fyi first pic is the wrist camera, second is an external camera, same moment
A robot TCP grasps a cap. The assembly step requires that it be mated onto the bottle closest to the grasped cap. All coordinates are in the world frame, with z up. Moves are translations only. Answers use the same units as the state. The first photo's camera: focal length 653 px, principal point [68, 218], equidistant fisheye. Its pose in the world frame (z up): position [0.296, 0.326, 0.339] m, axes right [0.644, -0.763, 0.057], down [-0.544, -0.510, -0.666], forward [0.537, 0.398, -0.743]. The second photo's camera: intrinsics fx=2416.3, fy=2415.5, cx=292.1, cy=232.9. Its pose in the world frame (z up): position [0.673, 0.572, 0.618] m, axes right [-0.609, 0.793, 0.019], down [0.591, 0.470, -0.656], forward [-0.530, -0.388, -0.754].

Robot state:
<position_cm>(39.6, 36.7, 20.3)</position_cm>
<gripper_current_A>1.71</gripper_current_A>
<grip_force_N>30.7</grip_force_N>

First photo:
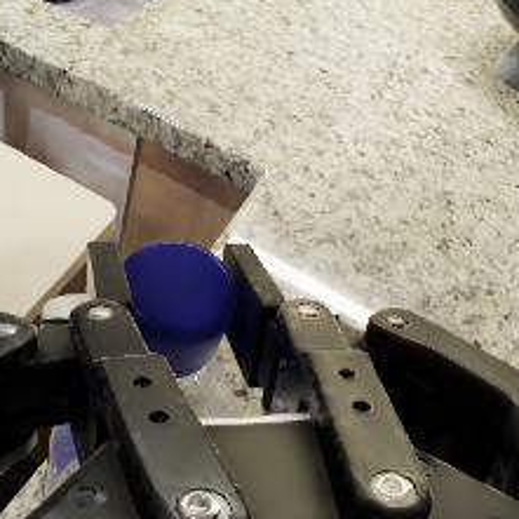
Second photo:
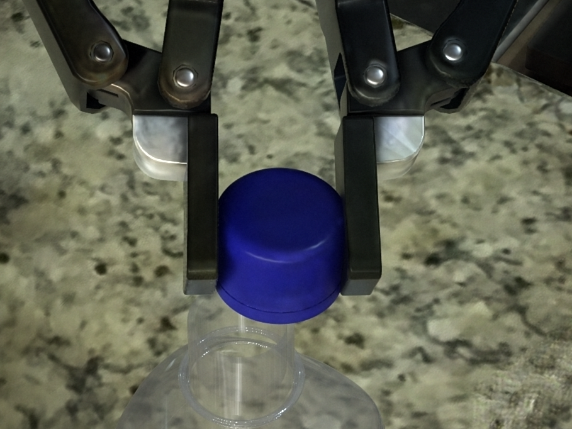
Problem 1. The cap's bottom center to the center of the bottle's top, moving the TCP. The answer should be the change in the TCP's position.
(0.5, -0.7, -1.7)
